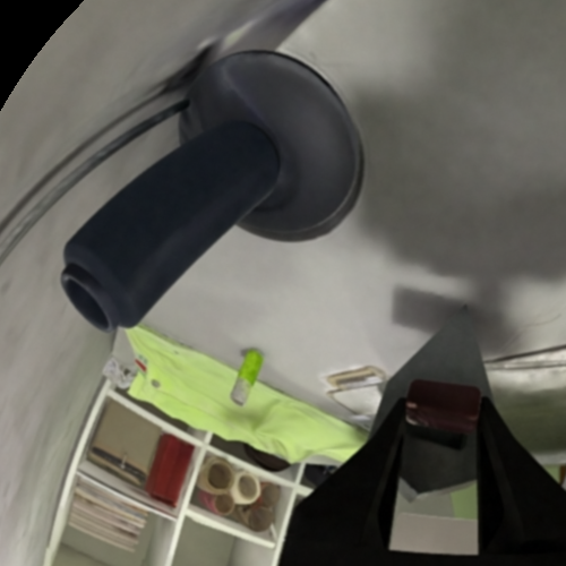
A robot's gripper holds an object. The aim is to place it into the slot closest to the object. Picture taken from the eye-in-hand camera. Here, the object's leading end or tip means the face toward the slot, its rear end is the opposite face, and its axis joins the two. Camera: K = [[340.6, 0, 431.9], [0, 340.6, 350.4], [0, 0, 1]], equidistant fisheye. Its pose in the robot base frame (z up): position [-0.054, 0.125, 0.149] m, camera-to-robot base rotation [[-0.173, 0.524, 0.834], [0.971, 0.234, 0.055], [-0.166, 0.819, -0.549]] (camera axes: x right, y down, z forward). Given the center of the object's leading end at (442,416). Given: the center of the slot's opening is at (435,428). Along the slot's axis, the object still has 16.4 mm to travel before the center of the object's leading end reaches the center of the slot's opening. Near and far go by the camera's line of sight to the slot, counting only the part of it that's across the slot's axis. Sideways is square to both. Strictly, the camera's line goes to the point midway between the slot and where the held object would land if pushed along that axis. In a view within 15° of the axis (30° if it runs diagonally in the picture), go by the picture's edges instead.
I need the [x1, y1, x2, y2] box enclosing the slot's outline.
[398, 404, 470, 451]
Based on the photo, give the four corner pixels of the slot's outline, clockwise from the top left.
(407,404), (470,422), (464,451), (398,433)
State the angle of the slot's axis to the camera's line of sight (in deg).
22°
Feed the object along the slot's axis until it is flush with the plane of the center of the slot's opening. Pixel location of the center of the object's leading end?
(436,427)
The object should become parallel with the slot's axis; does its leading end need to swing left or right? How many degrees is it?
left, 15°
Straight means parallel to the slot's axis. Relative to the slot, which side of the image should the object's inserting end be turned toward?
Left
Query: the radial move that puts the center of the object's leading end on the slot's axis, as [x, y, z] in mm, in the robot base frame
[0.0, -0.1, 0.3]
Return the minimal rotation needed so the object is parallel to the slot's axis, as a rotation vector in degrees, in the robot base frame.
[0, -1, -16]
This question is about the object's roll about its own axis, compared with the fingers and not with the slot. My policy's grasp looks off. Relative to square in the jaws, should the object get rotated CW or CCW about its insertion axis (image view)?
CCW
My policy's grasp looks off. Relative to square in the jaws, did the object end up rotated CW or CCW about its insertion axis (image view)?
CW
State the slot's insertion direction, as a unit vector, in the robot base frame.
[1.00, 0.00, 0.00]
